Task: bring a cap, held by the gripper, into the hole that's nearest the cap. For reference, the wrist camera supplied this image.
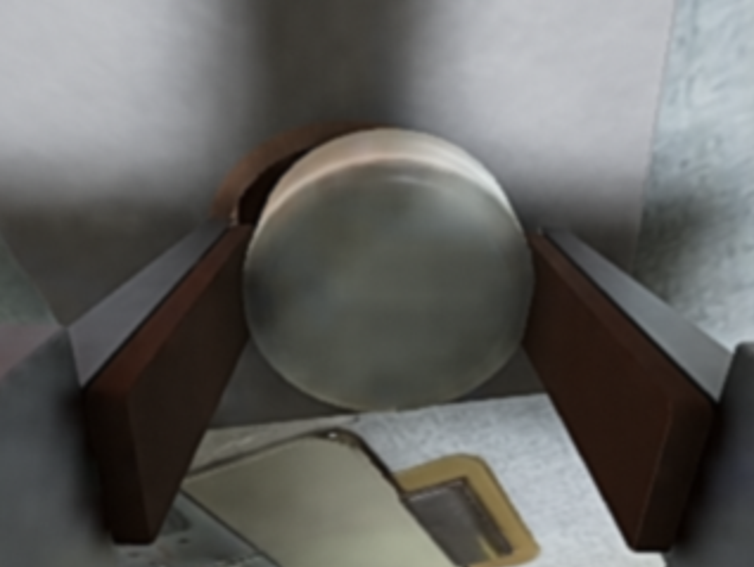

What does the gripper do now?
Tilt the cap's rear end 5° away from the camera, pivoting on its leading end. Shift the cap 5.9 mm left and 4.2 mm away from the camera. Then push it straight in.
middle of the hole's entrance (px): (352, 260)
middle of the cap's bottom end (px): (386, 253)
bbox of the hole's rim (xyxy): [227, 142, 475, 348]
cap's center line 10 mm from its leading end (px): (388, 286)
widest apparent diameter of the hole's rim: 248 px
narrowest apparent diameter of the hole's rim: 205 px
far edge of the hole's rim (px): (353, 349)
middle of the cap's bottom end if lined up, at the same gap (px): (351, 274)
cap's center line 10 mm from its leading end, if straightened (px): (388, 291)
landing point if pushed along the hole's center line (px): (386, 239)
